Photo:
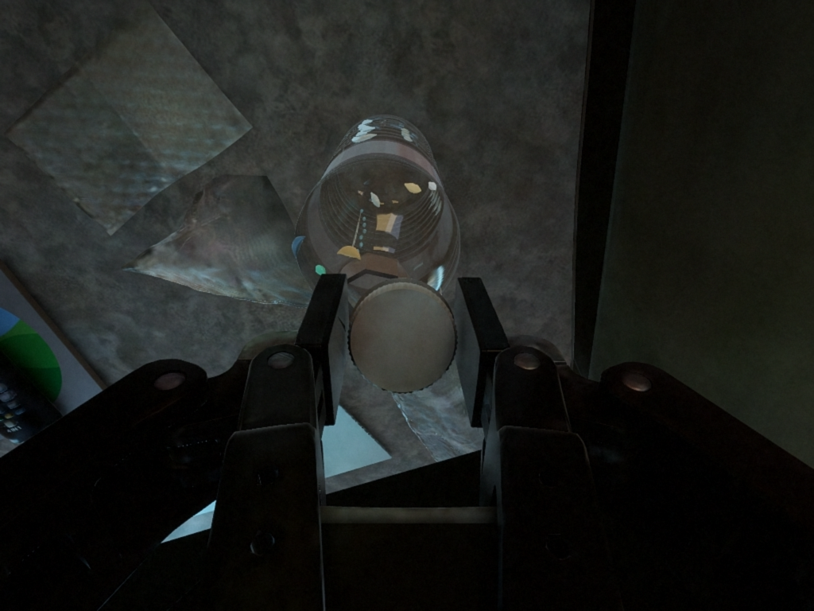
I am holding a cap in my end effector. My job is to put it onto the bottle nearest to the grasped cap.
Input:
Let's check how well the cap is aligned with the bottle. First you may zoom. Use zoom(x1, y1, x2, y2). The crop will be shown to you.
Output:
zoom(280, 200, 510, 430)
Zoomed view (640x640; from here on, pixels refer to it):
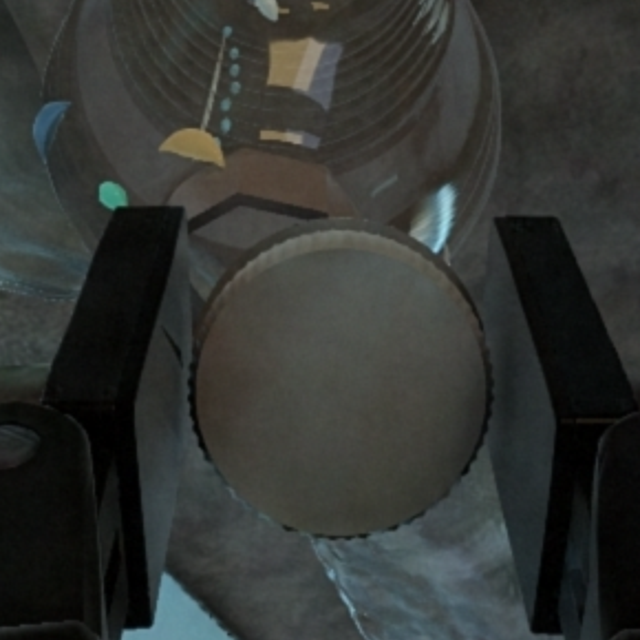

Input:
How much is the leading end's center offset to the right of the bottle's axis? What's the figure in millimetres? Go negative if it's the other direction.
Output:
8.8

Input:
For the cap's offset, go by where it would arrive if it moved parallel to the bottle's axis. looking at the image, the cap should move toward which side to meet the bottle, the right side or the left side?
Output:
the left side

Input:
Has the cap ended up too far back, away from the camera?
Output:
Yes

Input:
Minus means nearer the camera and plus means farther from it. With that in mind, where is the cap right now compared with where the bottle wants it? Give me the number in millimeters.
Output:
+3.5 mm

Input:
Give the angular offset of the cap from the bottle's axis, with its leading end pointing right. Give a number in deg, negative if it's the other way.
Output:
1

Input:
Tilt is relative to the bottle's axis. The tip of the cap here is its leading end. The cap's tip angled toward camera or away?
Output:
away

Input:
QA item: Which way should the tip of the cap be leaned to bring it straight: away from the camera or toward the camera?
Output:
The tip should be leaned 23° toward the camera.

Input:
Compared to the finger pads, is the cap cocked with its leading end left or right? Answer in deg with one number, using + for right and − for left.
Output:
0

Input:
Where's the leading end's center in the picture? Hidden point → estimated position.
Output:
(339, 365)

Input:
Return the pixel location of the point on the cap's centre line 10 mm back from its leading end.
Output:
(340, 382)

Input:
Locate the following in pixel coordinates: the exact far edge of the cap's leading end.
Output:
(333, 508)

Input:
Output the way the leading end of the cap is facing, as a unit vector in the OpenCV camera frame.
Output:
[-0.02, -0.11, 0.99]

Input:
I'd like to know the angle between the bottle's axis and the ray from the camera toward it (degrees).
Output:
30°

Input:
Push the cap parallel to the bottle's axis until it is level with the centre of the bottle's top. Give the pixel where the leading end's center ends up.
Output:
(338, 325)
